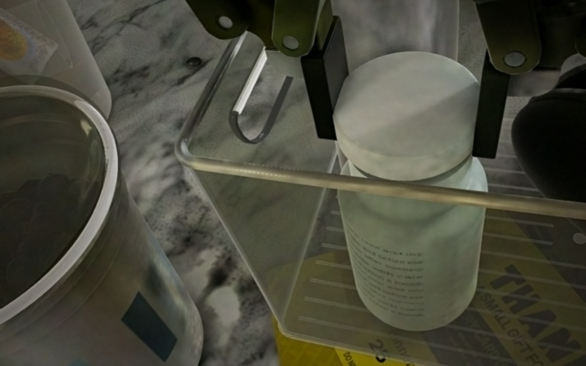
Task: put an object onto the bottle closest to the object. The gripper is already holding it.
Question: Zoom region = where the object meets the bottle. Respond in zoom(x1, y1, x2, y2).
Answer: zoom(290, 20, 530, 260)
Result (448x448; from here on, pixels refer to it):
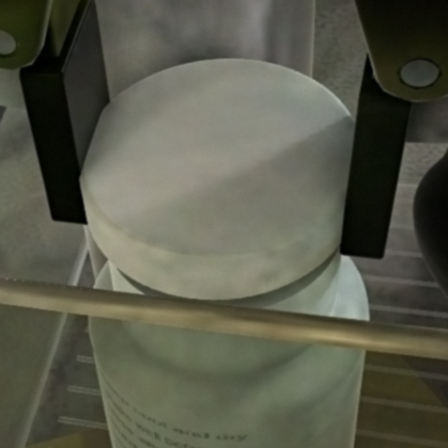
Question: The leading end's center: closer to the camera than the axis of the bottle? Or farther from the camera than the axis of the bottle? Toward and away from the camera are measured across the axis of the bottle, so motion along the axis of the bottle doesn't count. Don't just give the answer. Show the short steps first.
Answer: Leading end at [218, 194], bottle at [221, 218]
Gap along the axis ≈ 0.6 mm
Pushed straight on, it lands at [218, 196]
Its miss has a component of 22.6 px farther from the camera
Scale that way ≈ 4.3 px/mm
Offset = 22.6 / 4.3 = 5.3 mm
Final answer: Farther
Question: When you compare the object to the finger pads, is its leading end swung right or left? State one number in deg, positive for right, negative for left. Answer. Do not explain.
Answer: 1
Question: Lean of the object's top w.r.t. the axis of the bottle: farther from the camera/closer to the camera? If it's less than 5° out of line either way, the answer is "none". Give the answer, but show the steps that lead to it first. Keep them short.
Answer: If it were straight, the object would be seen about 42° from end-on
It's seen about 42° from end-on
Its top leans 42 - 42 = 0°
Final answer: none
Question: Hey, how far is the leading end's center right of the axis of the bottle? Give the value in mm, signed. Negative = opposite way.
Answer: -0.4
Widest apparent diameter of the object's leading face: 272 px
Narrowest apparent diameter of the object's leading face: 199 px
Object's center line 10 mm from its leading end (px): [216, 154]
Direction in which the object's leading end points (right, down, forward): [0.19, 0.59, 0.78]
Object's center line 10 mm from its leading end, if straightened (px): [215, 153]
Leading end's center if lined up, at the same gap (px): [221, 216]
